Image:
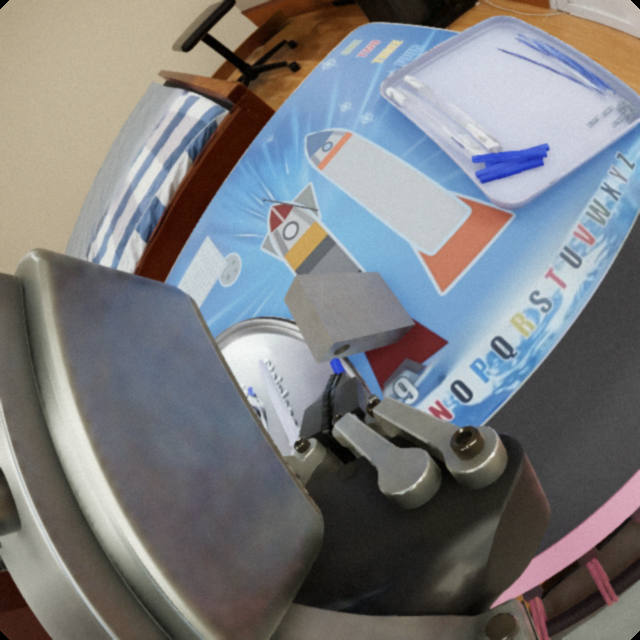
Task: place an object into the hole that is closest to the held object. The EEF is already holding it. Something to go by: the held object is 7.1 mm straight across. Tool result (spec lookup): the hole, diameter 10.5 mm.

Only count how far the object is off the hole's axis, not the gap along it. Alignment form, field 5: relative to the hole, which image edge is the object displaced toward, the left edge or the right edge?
Left edge
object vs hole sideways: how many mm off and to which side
7 mm, left
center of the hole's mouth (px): (341, 349)
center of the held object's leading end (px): (333, 359)
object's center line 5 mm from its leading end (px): (337, 367)
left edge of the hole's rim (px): (333, 354)
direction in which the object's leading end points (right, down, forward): [-0.38, -0.75, 0.53]
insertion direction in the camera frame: [-0.44, -0.78, 0.44]
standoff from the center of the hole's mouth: 4 mm
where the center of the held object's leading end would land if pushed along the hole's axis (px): (330, 354)
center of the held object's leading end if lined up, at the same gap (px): (344, 355)
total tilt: 7°
